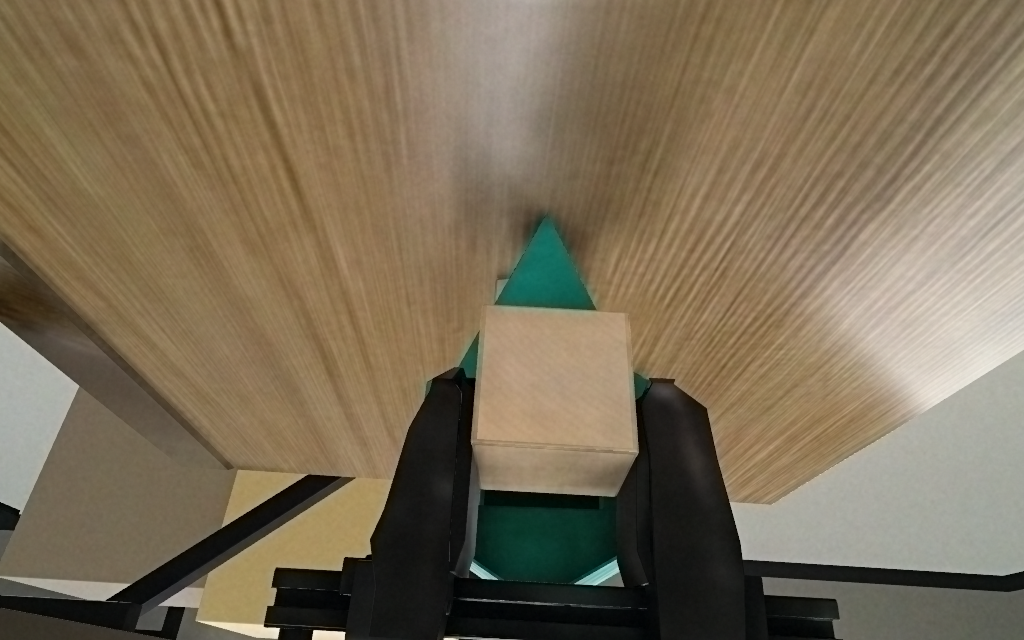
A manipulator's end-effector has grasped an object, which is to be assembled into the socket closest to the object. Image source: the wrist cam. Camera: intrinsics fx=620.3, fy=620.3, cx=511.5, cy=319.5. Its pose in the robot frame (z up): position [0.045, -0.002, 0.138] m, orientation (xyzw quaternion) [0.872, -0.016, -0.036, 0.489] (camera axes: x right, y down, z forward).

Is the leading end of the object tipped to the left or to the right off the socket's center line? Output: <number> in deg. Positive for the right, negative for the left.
-4

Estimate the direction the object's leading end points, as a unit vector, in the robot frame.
[-0.07, -1.00, 0.00]

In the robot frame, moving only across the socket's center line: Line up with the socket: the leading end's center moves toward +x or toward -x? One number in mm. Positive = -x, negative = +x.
2.5

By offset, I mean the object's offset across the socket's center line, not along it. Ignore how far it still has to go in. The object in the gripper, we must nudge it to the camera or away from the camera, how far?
Away from the camera, 2.7 mm.

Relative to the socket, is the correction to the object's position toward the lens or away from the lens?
Away from the lens

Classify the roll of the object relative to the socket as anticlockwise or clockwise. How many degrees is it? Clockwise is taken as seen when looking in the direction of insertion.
0°

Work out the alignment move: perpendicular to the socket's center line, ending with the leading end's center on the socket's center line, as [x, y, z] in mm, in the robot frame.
[-2.5, 0.0, -2.5]

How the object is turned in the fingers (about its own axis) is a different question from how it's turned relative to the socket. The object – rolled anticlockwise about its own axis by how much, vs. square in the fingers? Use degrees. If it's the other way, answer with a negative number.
0

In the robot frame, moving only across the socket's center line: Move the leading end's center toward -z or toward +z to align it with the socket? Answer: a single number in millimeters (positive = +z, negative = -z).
-2.5
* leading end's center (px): (548, 430)
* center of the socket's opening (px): (540, 448)
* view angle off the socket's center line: 20°
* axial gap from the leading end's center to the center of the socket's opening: 19.0 mm
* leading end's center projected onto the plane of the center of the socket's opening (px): (549, 457)
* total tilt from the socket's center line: 4°
